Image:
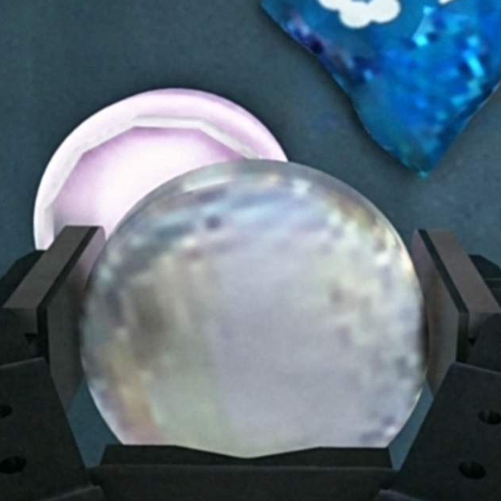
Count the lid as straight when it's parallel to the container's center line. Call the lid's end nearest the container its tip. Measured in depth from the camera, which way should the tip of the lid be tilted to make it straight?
Away from the camera
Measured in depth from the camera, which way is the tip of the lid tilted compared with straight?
Toward the camera
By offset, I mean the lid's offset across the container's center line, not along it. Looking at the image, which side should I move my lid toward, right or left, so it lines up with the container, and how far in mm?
Left, 20 mm
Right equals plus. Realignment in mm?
-20 mm
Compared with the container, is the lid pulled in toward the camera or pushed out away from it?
Pushed out
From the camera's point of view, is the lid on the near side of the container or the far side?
The far side.
